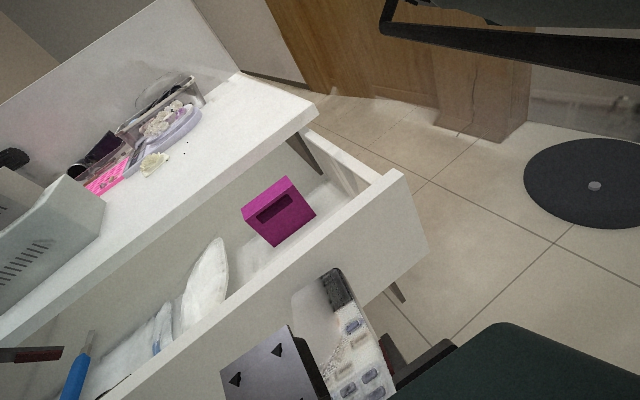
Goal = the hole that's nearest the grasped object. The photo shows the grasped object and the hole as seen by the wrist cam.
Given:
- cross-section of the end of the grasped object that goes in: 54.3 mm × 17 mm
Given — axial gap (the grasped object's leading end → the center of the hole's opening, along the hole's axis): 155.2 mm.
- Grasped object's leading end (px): [317, 285]
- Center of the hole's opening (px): [274, 208]
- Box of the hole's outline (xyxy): [254, 192, 293, 224]
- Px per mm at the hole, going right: 0.7
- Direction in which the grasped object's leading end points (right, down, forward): [-0.20, -0.29, 0.94]
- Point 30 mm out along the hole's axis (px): [280, 220]
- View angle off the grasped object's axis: 37°
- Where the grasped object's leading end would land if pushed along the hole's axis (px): [273, 203]
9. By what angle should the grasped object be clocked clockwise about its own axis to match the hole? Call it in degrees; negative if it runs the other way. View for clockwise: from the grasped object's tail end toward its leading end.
-2
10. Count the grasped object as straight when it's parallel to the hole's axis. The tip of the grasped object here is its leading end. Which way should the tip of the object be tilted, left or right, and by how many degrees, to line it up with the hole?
Left, 7 degrees
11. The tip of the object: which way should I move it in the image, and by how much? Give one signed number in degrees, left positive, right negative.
7°
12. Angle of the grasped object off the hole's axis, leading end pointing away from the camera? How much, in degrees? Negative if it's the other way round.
+18
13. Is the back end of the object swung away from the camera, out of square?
No
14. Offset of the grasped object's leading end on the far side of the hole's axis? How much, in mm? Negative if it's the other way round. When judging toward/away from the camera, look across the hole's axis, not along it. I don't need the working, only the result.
-9.4
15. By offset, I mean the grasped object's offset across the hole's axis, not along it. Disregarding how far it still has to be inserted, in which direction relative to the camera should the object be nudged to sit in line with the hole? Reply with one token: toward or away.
away
